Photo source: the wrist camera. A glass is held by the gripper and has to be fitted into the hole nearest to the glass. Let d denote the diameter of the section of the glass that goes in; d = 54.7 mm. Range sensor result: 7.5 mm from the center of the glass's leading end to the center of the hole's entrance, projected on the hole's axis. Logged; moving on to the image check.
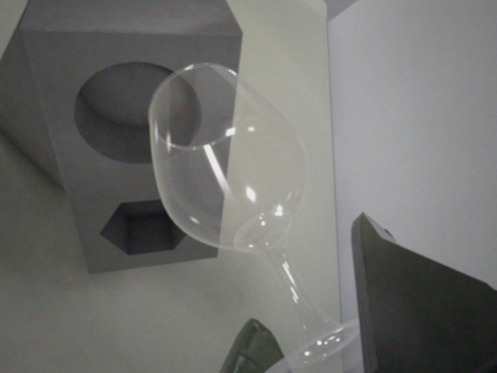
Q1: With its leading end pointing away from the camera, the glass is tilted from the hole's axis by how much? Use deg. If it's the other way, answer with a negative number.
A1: -3
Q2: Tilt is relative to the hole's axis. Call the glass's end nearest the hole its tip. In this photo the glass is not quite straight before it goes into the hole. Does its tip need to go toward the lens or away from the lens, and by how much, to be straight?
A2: Away from the lens, 3°
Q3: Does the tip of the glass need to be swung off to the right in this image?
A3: Yes.
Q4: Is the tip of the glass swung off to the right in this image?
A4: No.
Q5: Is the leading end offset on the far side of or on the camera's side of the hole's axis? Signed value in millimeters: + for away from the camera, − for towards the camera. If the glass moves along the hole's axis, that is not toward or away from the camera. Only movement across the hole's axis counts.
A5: -6.0
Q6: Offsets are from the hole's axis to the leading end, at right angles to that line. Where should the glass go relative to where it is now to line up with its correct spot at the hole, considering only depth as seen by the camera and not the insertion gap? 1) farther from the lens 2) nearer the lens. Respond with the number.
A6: 1
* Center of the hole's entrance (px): (140, 118)
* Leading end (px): (199, 108)
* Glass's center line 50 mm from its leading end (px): (241, 187)
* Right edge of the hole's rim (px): (201, 110)
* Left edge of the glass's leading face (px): (148, 120)
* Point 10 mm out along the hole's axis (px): (141, 131)
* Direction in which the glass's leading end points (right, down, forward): [-0.40, -0.68, 0.61]
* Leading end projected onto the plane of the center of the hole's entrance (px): (197, 99)
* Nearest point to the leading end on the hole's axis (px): (141, 128)
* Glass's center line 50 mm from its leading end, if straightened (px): (220, 188)
